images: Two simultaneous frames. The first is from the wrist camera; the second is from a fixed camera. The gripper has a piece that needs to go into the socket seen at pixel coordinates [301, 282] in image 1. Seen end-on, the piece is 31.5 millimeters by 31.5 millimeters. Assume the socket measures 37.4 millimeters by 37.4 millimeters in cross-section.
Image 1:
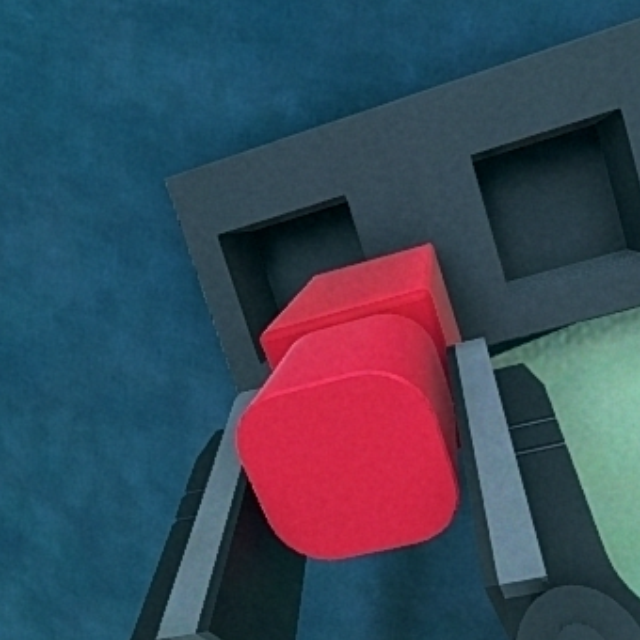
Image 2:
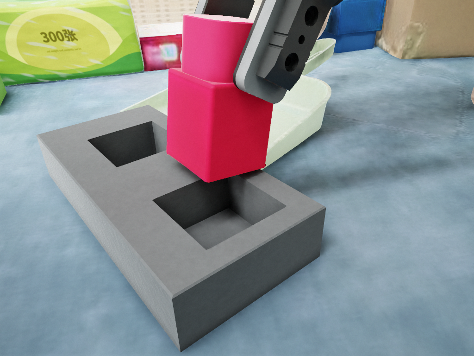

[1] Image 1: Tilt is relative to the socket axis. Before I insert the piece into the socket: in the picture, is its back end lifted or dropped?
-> Dropped
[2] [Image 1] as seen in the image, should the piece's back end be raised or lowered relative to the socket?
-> it should be raised.
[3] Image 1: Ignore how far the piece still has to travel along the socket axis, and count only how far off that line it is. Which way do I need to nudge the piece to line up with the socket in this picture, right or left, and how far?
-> Left, 24.7 mm
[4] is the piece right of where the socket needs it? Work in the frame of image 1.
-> yes
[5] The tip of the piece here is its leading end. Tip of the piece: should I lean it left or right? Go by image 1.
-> Right.
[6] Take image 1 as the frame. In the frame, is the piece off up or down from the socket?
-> down
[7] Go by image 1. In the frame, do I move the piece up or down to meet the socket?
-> up
